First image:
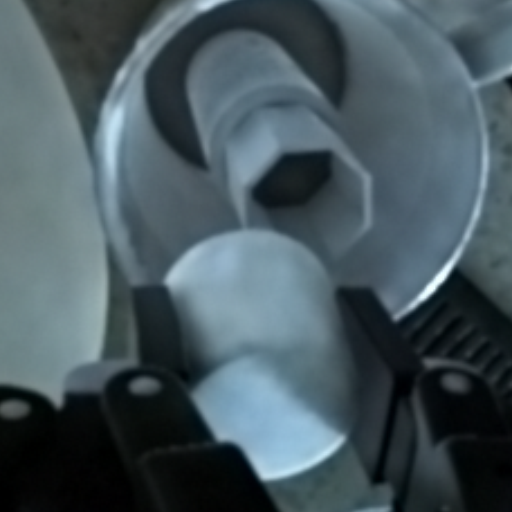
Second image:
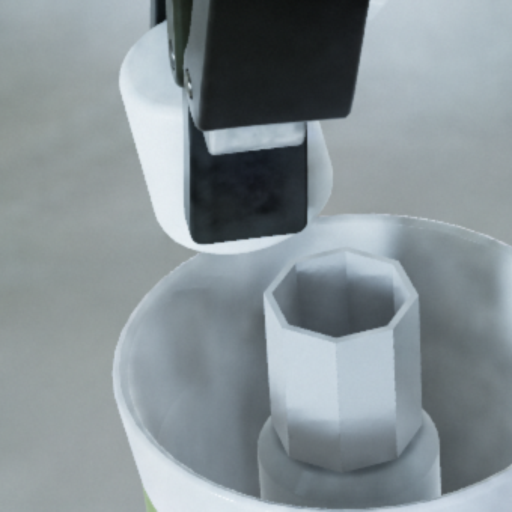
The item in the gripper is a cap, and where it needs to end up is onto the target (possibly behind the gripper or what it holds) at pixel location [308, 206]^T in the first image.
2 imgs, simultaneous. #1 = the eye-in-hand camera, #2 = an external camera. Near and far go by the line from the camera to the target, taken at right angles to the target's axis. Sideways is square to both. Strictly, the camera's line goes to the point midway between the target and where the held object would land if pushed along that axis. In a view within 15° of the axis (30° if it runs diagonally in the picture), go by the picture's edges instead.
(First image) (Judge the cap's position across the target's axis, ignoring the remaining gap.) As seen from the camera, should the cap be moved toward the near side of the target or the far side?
near
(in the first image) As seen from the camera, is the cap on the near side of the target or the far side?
far
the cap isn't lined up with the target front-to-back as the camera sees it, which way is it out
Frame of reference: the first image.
back, away from the camera
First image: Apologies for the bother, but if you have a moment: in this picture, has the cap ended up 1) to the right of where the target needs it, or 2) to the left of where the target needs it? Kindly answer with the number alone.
2
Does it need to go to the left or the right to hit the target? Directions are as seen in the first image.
right
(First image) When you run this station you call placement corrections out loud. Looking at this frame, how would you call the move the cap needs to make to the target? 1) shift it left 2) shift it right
2
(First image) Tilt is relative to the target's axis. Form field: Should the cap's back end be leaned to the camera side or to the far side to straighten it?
The back end should be leaned 8.9° to the camera side.
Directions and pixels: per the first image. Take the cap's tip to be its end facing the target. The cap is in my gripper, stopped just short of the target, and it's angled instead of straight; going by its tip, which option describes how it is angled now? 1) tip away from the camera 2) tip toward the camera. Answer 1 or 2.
2
